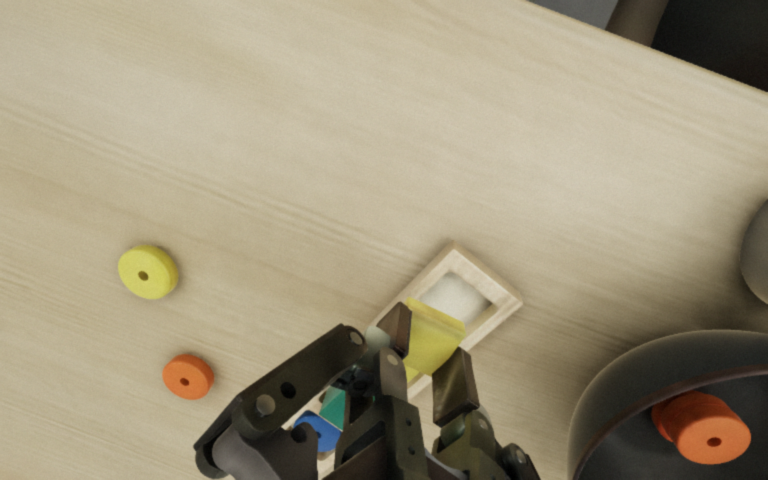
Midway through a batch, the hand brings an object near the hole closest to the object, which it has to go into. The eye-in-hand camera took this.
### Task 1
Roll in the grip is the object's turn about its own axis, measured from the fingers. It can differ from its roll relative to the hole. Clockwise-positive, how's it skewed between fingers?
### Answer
-13°
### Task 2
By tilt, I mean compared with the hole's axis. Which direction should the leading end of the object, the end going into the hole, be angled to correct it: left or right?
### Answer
right
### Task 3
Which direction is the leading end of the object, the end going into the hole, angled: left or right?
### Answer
left
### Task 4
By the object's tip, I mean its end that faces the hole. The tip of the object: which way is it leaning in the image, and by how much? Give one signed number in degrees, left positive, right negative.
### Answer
3°
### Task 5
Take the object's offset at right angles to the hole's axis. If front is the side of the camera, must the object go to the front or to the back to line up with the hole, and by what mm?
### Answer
To the back, 7.8 mm.
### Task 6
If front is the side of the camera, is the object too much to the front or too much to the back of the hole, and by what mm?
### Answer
Too much to the front, 7.8 mm.
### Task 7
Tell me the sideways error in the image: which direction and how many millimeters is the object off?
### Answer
Left, 16.8 mm
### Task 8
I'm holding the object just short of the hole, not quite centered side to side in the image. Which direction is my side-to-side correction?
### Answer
Rightward.
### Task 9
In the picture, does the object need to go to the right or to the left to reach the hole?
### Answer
It needs to go to the right.
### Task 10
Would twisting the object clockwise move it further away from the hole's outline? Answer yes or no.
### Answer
No
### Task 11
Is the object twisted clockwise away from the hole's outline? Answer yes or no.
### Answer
No
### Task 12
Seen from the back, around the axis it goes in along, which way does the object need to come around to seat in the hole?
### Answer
Clockwise
